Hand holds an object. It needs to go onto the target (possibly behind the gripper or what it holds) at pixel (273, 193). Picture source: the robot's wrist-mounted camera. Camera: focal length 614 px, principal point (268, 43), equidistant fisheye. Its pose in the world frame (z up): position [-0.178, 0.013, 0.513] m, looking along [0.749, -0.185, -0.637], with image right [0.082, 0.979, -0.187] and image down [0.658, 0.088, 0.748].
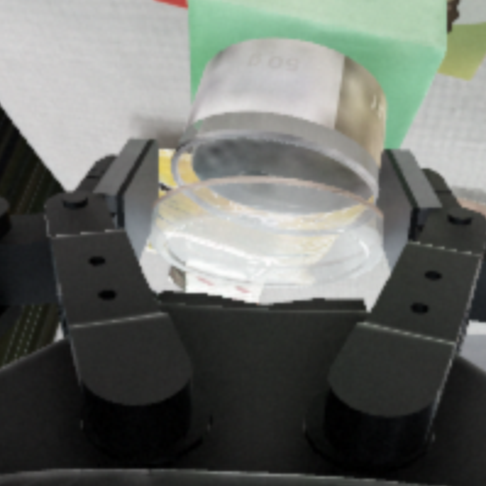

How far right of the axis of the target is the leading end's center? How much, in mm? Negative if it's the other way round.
1
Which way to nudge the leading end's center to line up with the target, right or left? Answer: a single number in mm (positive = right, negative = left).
-1
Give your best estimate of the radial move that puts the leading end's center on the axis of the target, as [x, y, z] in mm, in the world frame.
[0.1, -0.6, 0.0]
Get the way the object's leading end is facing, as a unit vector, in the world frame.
[-0.03, -0.13, -0.99]
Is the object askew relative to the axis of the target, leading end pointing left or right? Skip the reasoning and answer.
left
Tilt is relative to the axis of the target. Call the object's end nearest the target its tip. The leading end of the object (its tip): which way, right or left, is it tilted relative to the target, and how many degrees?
Left, 8°
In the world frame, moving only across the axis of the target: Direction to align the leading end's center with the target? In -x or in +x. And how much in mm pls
0 mm
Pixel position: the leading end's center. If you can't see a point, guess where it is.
(268, 228)
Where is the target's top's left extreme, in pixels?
(168, 170)
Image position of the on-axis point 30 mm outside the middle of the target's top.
(251, 295)
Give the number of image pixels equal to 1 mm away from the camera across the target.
1.6
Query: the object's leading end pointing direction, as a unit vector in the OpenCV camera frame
[0.05, -0.77, 0.63]
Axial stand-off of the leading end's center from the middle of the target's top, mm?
11 mm
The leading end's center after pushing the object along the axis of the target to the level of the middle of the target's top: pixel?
(275, 193)
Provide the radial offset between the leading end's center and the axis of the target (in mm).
1
